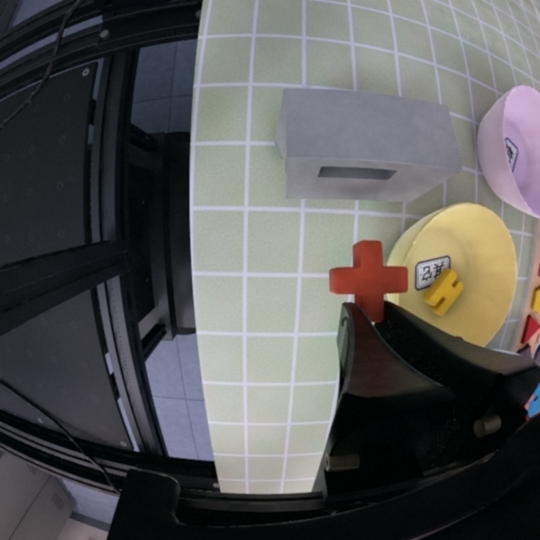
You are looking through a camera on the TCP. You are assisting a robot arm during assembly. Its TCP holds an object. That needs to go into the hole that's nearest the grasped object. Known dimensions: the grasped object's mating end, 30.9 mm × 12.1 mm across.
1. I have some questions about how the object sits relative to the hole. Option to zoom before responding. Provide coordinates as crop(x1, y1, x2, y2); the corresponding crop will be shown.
crop(260, 120, 490, 350)
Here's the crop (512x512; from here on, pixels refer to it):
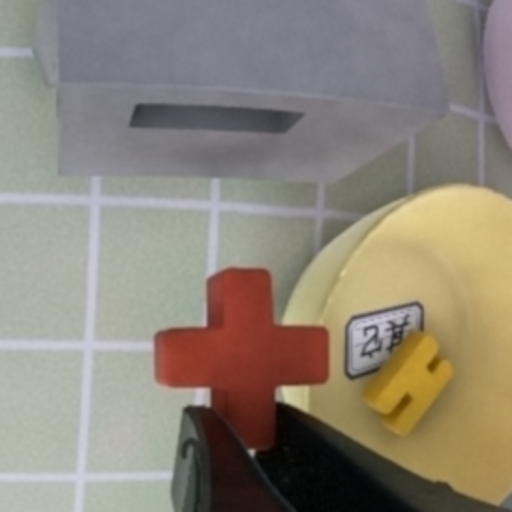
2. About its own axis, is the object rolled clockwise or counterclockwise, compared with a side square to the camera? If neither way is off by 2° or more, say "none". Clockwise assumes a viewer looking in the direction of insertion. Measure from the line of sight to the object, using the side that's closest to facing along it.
Clockwise
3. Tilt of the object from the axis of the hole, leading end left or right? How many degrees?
1° left
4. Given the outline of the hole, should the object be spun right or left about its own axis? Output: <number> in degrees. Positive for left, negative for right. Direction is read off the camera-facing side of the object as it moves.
2
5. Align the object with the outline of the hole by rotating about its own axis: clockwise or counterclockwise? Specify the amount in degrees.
2° counterclockwise
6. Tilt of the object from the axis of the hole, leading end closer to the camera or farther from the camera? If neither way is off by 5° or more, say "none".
none
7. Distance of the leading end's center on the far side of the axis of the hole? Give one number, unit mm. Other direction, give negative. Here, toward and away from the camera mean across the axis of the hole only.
9.5
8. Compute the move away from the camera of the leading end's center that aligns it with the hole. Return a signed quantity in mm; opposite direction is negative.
-9.5
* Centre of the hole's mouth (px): (216, 118)
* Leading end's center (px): (237, 270)
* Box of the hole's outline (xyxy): [127, 102, 308, 134]
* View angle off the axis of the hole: 69°
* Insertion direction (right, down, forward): [-0.01, -1.00, 0.02]
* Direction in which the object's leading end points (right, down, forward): [-0.02, -1.00, 0.04]
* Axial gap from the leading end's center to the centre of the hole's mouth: 27.1 mm
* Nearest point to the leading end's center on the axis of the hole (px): (225, 264)
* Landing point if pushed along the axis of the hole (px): (228, 135)
